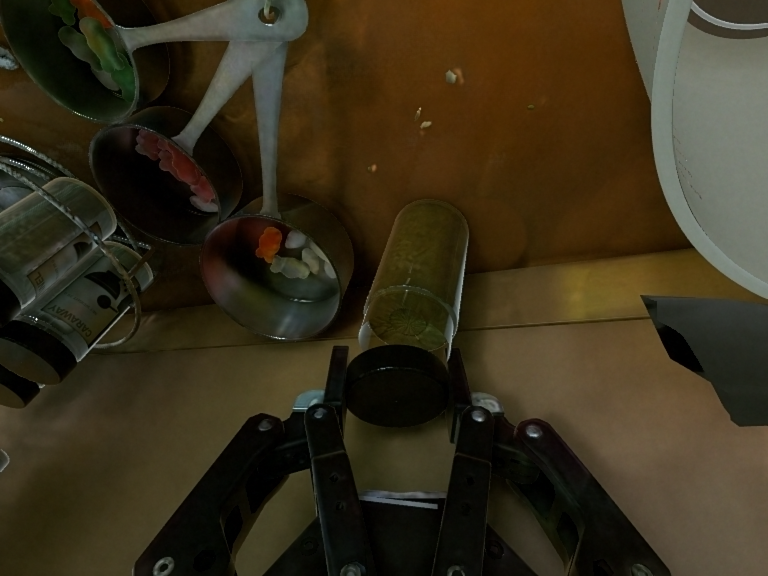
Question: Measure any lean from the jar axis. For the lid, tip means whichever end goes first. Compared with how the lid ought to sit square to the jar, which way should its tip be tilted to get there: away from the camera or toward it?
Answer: Toward it
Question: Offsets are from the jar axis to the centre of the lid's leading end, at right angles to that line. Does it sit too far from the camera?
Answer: Yes.
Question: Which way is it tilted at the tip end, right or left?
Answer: left
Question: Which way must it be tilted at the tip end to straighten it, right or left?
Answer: right
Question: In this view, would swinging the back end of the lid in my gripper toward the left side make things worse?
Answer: No
